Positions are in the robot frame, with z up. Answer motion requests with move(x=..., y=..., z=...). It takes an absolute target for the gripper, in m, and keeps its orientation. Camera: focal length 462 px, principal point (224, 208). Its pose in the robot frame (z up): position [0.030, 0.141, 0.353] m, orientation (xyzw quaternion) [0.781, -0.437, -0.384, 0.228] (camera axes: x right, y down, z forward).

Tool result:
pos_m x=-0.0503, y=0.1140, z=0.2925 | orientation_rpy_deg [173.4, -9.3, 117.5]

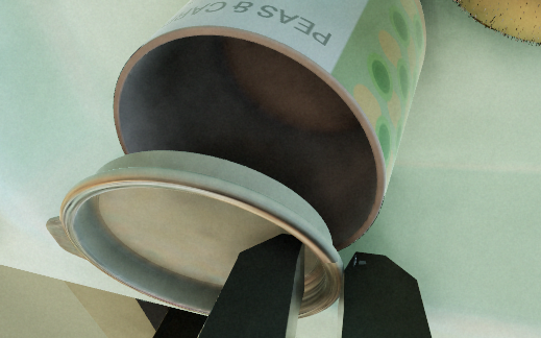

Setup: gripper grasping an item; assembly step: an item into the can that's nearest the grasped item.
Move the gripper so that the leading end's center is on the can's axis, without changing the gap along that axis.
move(x=-0.0337, y=0.1160, z=0.2925)
